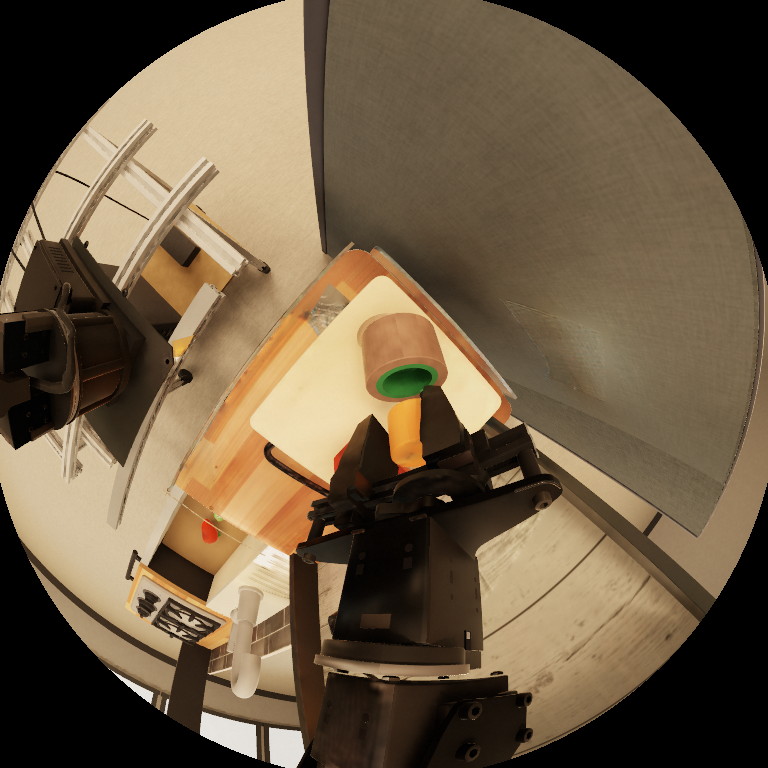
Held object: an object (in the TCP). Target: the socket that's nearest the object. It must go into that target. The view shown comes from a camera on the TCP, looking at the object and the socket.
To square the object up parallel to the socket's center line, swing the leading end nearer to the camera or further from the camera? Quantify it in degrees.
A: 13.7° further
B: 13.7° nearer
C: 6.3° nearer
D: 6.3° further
B

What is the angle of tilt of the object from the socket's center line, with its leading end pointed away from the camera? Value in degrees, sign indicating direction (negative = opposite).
13.7

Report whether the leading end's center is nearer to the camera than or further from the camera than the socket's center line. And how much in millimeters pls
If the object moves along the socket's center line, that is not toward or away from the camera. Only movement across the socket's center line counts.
further, 2.6 mm
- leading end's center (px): (412, 414)
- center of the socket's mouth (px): (407, 382)
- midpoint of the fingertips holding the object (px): (410, 420)
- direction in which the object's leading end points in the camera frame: [-0.08, -0.70, 0.71]
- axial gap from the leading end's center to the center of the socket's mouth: 18.2 mm
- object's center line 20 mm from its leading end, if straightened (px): (419, 450)
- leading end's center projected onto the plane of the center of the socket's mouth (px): (406, 385)
